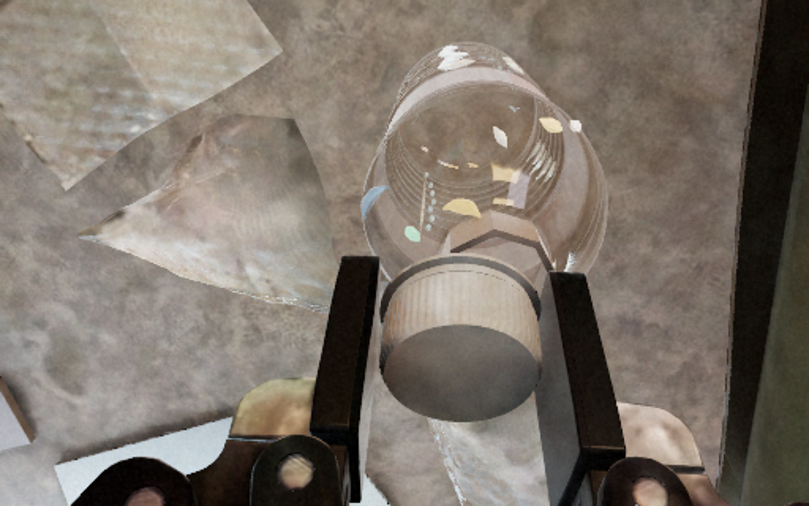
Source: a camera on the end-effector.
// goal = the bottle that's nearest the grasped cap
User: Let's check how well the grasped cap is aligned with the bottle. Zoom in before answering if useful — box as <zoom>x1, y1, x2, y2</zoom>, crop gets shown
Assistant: <zoom>320, 160, 630, 470</zoom>
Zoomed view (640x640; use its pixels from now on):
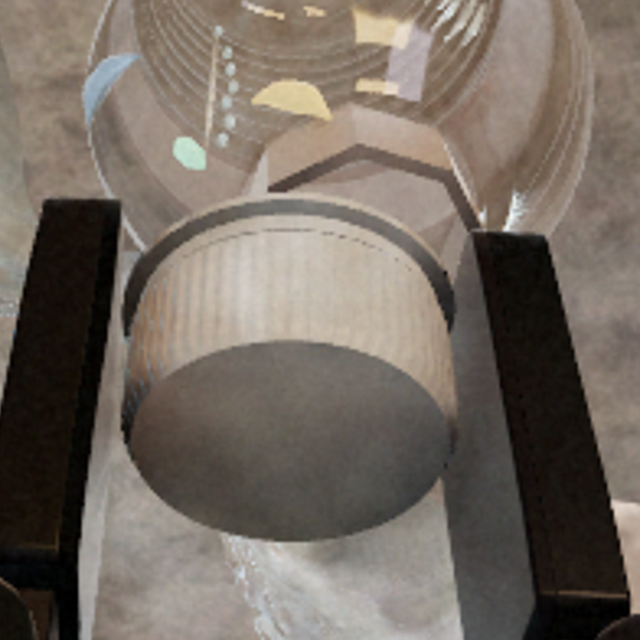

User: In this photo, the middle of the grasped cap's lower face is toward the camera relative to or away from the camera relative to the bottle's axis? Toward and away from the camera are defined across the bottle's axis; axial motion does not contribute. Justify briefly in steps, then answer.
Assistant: Leading end at [287, 314], bottle at [365, 262]
Gap along the axis ≈ 7.1 mm
Pushed straight on, it lands at [285, 280]
Its miss has a component of 9.5 px away from the camera
Scale that way ≈ 9.29 px/mm
Offset = 9.5 / 9.29 = 1.0 mm
So: Away

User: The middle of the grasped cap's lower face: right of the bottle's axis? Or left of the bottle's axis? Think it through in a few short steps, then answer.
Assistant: Leading end at [287, 314], bottle at [365, 262]
Gap along the axis ≈ 7.1 mm
Pushed straight on, it lands at [285, 280]
Its miss has a component of 81.7 px left
Scale that way ≈ 10.36 px/mm
Offset = 81.7 / 10.36 = 7.9 mm
So: Left

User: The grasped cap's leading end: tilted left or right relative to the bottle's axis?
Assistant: Right

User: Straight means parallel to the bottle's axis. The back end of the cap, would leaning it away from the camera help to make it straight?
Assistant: No

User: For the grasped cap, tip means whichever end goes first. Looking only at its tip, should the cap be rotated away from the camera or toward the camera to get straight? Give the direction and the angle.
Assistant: Away from the camera, 18°
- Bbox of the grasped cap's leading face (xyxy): [123, 190, 455, 421]
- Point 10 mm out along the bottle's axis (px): [374, 310]
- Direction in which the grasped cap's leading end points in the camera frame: [0.05, -0.65, 0.75]
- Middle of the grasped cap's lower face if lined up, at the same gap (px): [371, 295]
